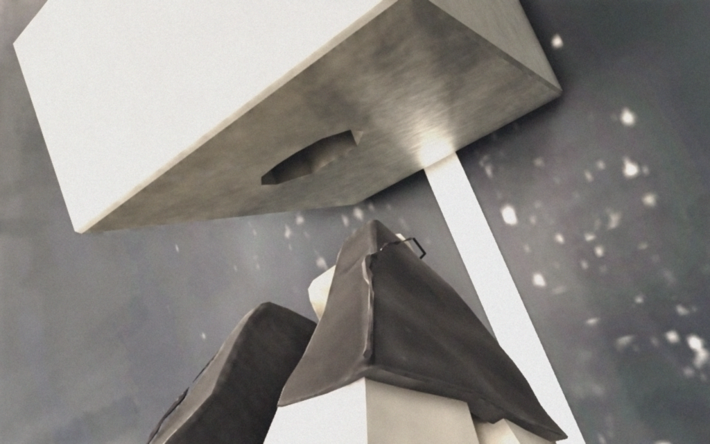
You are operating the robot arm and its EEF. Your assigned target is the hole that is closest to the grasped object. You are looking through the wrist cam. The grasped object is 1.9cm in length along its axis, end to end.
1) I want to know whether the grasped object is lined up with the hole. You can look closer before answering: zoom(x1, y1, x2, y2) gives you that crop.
zoom(240, 40, 480, 280)
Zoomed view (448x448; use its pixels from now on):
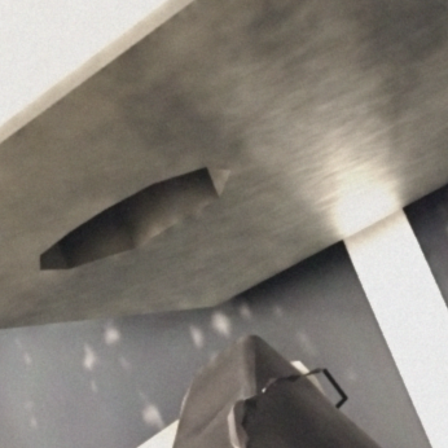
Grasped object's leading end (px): [208, 407]
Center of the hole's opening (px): [134, 222]
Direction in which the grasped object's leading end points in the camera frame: [-0.44, -0.85, 0.28]
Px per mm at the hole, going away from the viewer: 3.4
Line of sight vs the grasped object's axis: 77 degrees
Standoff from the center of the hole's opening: 16 mm
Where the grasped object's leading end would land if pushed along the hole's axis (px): [133, 222]

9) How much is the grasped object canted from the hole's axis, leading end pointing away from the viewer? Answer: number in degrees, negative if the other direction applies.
+9

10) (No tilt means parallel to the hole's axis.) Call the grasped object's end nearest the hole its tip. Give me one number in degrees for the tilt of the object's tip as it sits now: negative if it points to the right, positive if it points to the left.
+4°

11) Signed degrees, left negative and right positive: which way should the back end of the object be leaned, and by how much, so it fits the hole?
-4°
